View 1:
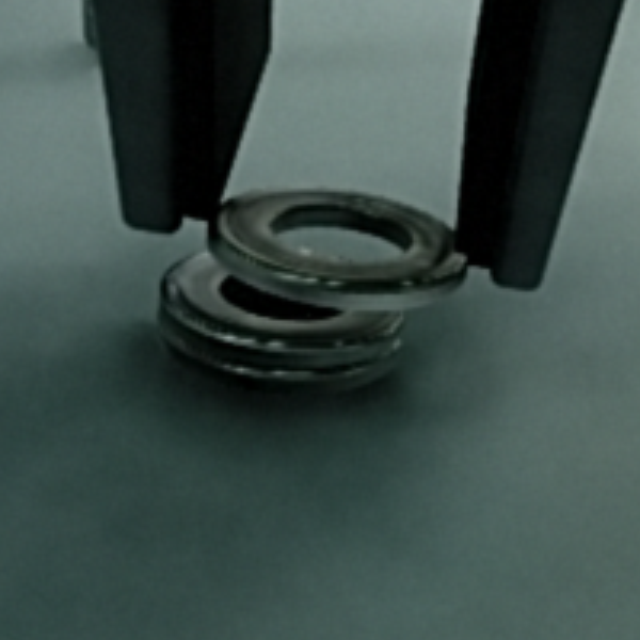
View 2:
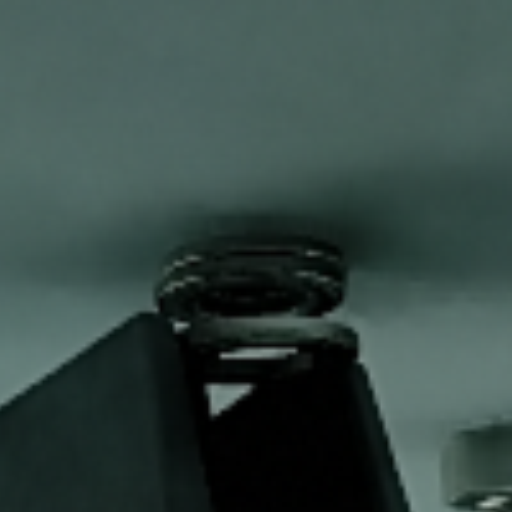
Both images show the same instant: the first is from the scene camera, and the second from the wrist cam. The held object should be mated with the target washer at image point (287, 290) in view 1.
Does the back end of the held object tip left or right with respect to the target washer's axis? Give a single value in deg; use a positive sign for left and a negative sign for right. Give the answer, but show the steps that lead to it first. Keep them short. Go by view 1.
Leading end at [340, 255]
10 mm back along its center line: [352, 131]
If it were straight, that would be at [351, 130]
The difference has a component of 0.2 px right
At about 14.03 px/mm, that's 0.2 / 14.03 = 0.0 mm
Its back end leans asin(0.0 / 10) = 0° that way
=> 0

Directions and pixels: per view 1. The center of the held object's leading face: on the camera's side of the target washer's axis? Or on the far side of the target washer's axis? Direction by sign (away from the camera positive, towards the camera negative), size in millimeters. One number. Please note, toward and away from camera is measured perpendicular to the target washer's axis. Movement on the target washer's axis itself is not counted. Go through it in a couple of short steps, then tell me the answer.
View 1: leading end at [340, 255], target washer at [287, 290]
View 2: leading end at [258, 343], target washer at [251, 304]
Let g be the gap along the axis, d the offset away from view 1's camera, and s the offset to the right in view 1
s ≈ 3.9 mm
In view 1 it looks 3.2 mm out along the axis: 0.91 g + 0.42 d - 0.01 s = 3.2
In view 2 it looks 0.5 mm across the axis (right is positive): -0.68 d - 0.73 s = 0.5
Solving: g = 5.8 mm, d = -4.9 mm
=> -4.9

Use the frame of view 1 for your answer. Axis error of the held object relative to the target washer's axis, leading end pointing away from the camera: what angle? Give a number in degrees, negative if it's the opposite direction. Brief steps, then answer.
If it were straight, the held object would be seen about 67° from end-on
It's seen about 67° from end-on
Its back end leans 67 - 67 = 0°
=> 0

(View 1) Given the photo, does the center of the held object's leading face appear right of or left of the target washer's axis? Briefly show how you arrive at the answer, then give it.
Leading end at [340, 255], target washer at [287, 290]
Gap along the axis ≈ 5.8 mm
Pushed straight on, it lands at [334, 321]
Its miss has a component of 49.5 px right
Scale that way ≈ 12.77 px/mm
Offset = 49.5 / 12.77 = 3.9 mm
=> Right
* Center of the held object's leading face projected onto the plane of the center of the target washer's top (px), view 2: [255, 286]

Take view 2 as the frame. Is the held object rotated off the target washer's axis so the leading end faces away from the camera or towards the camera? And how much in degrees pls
0°
